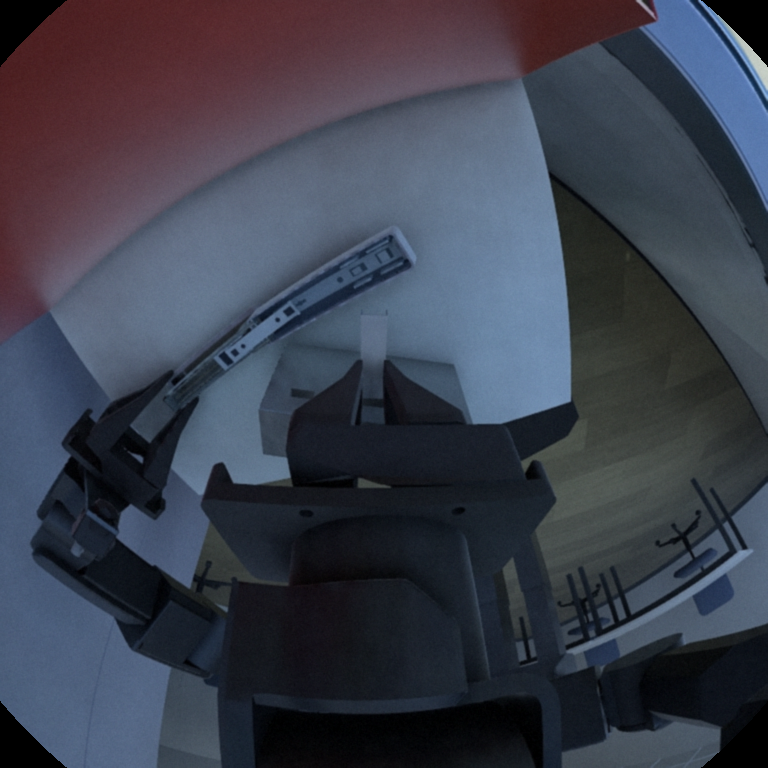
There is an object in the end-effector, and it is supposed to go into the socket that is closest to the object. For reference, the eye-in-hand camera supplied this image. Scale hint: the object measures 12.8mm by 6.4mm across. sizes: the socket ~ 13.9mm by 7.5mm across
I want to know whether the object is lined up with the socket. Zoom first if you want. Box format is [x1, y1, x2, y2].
[340, 300, 460, 420]
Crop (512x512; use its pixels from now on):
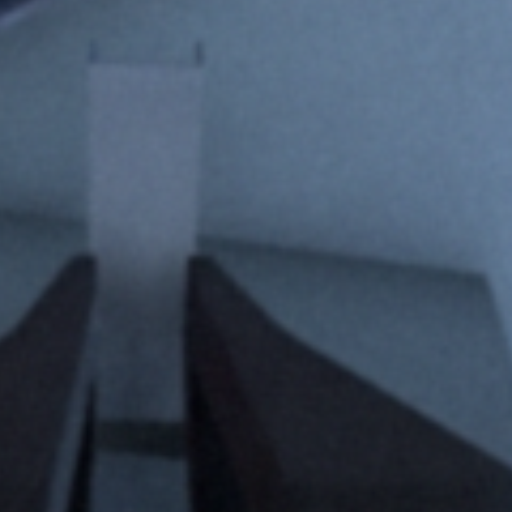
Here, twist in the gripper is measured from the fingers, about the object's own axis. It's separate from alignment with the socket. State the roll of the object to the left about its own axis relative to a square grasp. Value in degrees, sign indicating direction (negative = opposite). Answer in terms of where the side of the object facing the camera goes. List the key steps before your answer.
Across its leading end, its midline runs from (90, 404) to (186, 406)
Square in the fingers, that would run from (90, 405) to (186, 405)
So it's rolled about 1° to the left
So: +1
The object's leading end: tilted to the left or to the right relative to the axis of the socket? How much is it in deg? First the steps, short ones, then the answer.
Leading end at (138, 405)
50 mm back along its center line: (146, 61)
If it were straight, that would be at (201, 64)
The difference has a component of 55.2 px to the left
At about 8.73 px/mm, that's 55.2 / 8.73 = 6.3 mm
Its tail end leans asin(6.3 / 50) = 7° that way, so its leading end points to the right
So: 7 degrees right
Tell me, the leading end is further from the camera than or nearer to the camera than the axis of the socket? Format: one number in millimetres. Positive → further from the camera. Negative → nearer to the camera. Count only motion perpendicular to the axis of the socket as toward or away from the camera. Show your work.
Leading end at (138, 405), socket at (135, 436)
Gap along the axis ≈ 3.9 mm
Pushed straight in, it lands at (134, 427)
Its miss has a component of 8.5 px further from the camera
Scale that way ≈ 4.66 px/mm
Offset = 8.5 / 4.66 = 1.8 mm
So: +1.8
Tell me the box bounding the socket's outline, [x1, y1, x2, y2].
[82, 412, 187, 460]
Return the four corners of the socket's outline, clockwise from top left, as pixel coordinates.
(85, 412), (186, 425), (187, 460), (82, 448)
